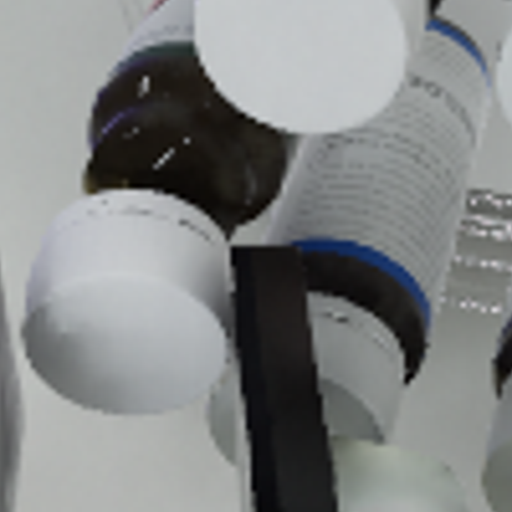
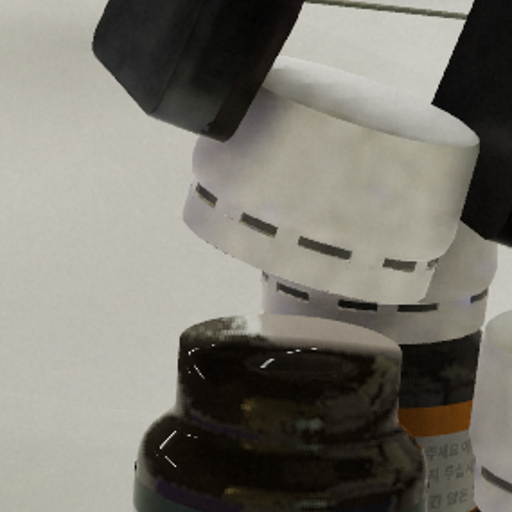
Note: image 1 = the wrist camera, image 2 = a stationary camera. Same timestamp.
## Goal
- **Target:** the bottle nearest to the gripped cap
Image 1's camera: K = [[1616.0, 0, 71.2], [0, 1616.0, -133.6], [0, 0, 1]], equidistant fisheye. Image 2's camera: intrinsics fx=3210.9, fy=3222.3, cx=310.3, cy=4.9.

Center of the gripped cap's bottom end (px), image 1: (135, 260)
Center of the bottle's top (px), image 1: (160, 198)
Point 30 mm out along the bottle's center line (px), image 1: (66, 380)
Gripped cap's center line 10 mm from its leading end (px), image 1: (128, 326)
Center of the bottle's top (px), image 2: (290, 345)
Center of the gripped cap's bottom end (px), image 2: (303, 254)
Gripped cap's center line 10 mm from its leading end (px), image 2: (342, 138)
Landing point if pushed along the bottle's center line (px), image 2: (296, 353)
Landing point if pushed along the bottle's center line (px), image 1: (159, 214)

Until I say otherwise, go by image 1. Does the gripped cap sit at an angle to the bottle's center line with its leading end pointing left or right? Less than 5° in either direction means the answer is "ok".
Left

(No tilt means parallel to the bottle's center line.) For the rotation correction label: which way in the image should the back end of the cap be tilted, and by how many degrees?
Left, 14°

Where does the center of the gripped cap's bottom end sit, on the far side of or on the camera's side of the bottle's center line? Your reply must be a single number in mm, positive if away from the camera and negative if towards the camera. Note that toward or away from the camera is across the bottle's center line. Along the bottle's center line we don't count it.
2

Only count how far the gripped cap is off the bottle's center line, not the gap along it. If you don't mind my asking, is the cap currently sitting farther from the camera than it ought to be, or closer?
farther

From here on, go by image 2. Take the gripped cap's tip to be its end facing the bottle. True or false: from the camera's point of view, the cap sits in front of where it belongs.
True

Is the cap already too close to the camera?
Yes

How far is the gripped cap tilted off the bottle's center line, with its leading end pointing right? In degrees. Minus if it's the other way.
-14

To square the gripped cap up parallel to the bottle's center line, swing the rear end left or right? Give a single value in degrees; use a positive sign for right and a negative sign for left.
-14
